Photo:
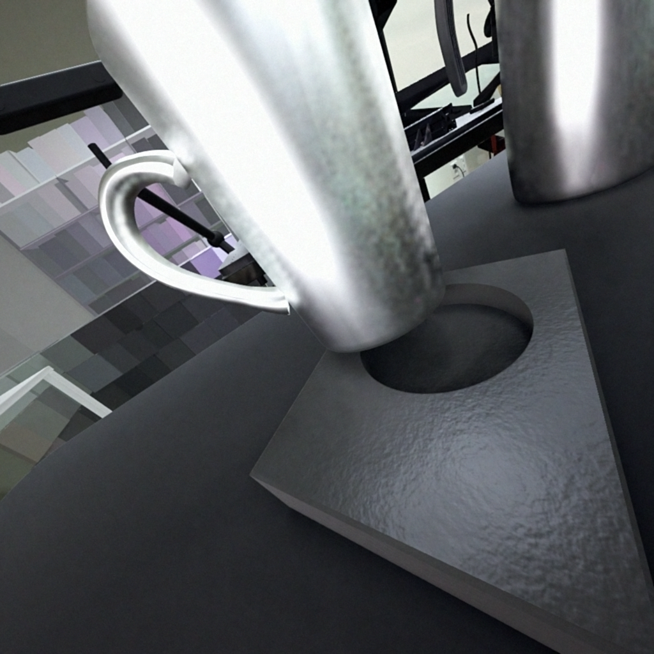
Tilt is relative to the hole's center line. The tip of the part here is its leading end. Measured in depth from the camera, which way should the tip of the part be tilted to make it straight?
Away from the camera

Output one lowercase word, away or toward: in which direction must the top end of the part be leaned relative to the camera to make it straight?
toward

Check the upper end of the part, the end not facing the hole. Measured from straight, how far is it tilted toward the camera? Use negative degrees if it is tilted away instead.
-5°

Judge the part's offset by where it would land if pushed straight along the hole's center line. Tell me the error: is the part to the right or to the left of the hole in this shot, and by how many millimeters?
To the left, 20.2 millimeters

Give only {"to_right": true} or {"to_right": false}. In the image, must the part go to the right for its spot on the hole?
{"to_right": true}

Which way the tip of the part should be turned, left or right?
It should be turned to the left.

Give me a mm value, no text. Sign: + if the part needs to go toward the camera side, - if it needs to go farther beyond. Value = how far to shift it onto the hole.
20.3

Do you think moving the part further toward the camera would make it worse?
No
